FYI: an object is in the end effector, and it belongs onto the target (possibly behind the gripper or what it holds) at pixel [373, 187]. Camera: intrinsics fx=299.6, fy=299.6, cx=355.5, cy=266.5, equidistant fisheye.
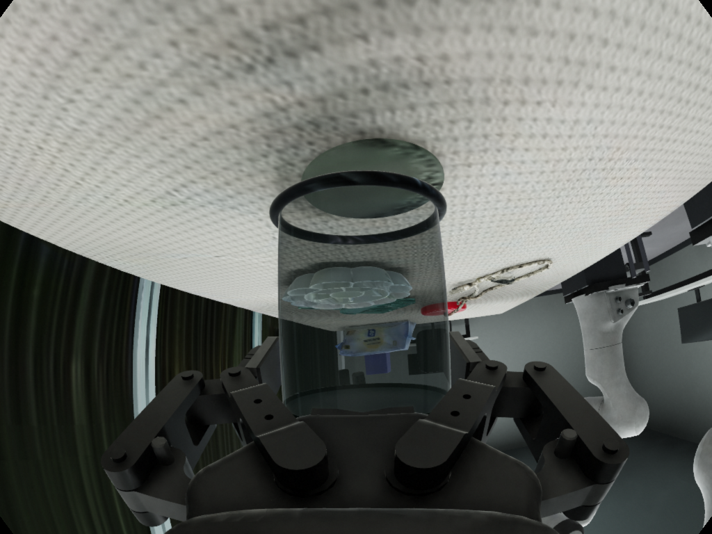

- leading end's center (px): (357, 210)
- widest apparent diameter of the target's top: 144 px
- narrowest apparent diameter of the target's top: 76 px
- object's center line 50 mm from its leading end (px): (362, 307)
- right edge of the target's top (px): (443, 184)
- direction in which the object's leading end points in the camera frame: [-0.04, -0.98, 0.20]
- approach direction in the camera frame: [-0.05, -0.96, 0.29]
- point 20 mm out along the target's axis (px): (376, 220)
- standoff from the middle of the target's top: 13 mm
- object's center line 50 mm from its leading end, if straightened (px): (363, 306)
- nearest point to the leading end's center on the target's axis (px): (375, 209)
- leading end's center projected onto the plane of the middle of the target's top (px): (356, 188)
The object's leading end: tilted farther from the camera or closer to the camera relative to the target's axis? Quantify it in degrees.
closer, 5 degrees
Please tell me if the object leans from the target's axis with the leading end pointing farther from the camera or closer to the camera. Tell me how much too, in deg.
closer, 5 degrees
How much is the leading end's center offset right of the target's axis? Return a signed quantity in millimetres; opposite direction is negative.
-9
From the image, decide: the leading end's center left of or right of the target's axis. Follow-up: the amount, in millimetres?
left, 9 mm
